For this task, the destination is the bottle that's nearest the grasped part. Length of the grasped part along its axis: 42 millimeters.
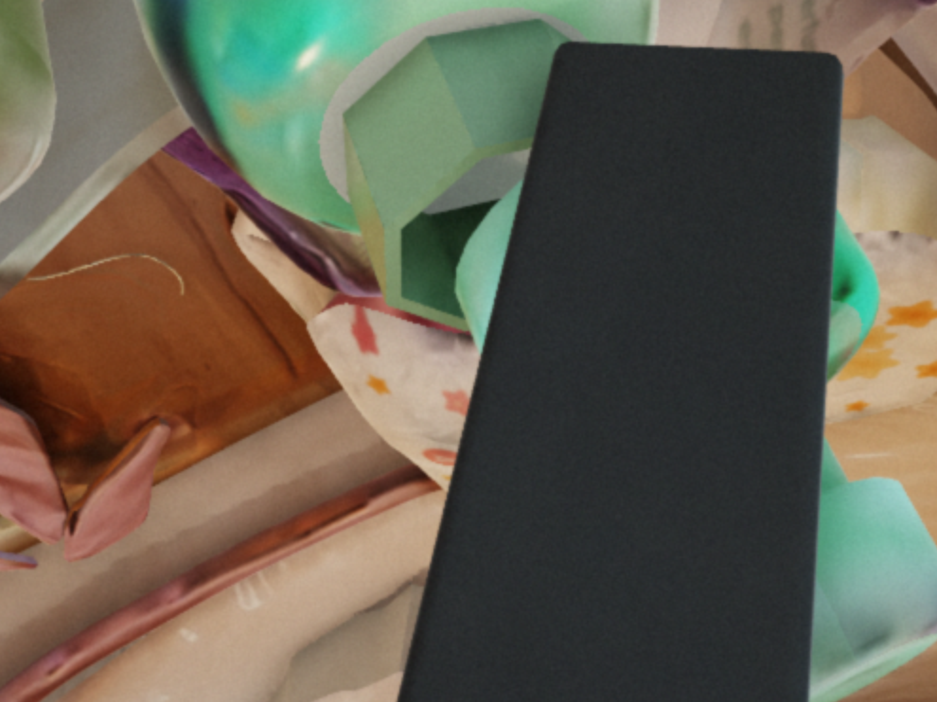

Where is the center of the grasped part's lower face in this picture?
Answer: (630, 226)

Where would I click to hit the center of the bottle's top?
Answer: (527, 235)

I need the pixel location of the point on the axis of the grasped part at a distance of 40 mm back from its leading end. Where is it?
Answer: (844, 651)

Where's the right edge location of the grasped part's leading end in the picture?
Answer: (794, 147)

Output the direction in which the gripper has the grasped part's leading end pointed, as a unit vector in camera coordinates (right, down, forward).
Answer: [-0.41, -0.75, 0.51]

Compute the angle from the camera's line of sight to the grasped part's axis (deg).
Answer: 61.2 degrees

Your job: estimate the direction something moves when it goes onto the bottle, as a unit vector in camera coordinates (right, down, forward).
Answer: [-0.41, -0.70, 0.58]

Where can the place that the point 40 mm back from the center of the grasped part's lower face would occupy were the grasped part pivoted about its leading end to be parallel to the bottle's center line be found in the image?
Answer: (848, 640)

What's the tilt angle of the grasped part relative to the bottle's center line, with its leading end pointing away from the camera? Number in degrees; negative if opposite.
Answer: -4.7

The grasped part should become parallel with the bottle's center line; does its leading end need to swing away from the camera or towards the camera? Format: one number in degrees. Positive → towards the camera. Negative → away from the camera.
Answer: -4.7
